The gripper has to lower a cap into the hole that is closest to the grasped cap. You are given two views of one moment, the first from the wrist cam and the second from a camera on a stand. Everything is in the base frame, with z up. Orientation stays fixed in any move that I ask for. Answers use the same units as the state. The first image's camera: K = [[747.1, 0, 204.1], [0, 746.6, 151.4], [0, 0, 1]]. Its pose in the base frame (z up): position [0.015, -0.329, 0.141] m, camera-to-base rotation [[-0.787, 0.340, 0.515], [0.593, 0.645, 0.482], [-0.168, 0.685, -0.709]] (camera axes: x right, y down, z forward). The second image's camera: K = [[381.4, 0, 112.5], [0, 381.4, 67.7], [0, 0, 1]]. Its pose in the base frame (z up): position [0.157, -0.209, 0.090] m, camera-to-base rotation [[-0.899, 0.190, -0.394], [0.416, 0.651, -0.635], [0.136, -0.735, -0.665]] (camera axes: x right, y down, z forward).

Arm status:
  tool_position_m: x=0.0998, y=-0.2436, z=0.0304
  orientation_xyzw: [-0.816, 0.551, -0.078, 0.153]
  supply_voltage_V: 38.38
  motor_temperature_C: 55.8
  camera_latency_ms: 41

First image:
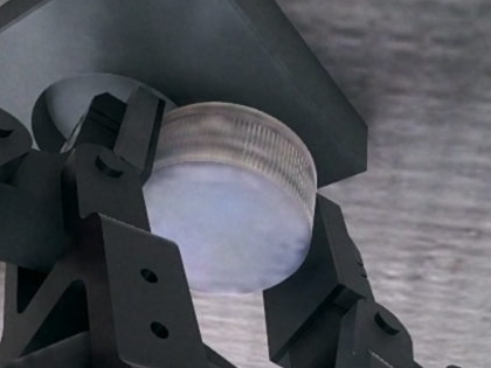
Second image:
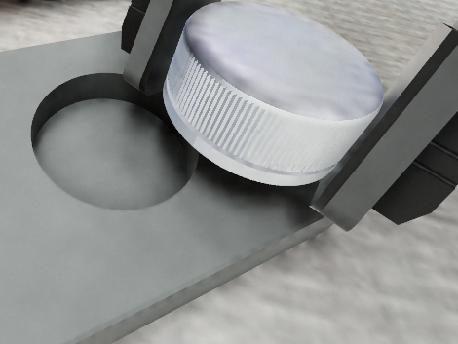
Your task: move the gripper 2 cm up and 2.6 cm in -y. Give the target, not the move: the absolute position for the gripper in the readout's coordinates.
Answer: x=0.0998, y=-0.2696, z=0.0504
